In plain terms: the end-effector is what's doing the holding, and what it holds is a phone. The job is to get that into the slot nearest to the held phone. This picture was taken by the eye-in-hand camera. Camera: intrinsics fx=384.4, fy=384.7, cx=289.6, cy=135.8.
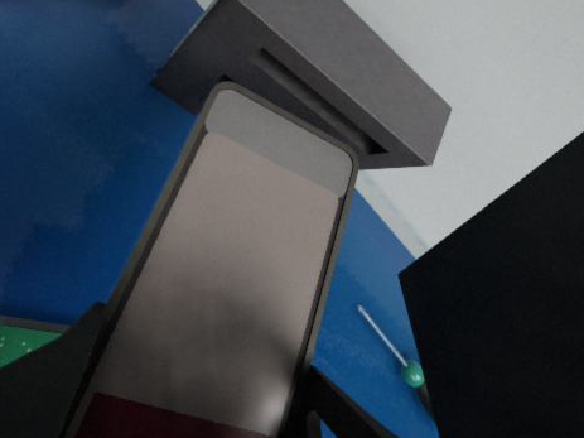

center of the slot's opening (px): (321, 107)
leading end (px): (290, 120)
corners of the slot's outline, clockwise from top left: (247, 57), (262, 47), (389, 152), (368, 155)
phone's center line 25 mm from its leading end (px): (272, 168)
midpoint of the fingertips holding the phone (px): (205, 351)
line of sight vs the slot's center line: 63°
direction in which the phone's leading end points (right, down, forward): [0.30, -0.85, 0.44]
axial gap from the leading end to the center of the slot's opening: 12.5 mm
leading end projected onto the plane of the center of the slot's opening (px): (301, 98)
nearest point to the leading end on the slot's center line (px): (310, 129)
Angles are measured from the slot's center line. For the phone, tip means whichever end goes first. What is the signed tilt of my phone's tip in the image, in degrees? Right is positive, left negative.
-8°
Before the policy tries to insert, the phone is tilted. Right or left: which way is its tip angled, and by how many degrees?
Left, 8 degrees
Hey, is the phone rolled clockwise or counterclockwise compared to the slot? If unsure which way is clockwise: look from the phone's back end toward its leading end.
counterclockwise
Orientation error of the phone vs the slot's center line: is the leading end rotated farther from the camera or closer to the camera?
farther
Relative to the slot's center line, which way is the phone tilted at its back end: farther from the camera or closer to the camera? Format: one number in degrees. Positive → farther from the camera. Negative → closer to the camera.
-5
